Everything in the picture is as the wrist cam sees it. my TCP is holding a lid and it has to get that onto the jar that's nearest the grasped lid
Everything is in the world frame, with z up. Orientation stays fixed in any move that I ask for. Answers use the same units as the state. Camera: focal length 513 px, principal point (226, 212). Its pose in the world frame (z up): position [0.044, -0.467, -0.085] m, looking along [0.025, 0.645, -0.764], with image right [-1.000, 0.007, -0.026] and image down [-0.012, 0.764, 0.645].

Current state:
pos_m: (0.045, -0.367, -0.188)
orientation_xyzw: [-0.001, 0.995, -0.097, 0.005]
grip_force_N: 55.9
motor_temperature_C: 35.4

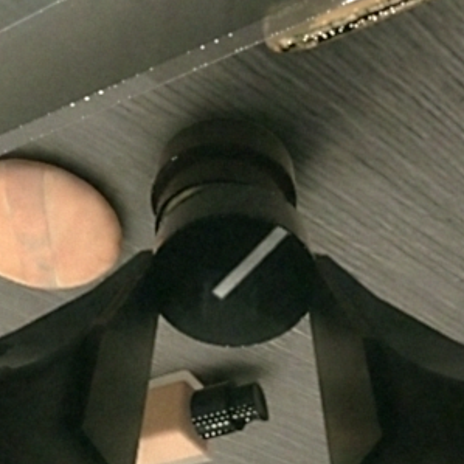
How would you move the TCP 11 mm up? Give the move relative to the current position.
(0.000, 0.000, 0.011)
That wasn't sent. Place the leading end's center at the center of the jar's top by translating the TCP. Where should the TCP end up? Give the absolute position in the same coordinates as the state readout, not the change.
(0.048, -0.370, -0.193)
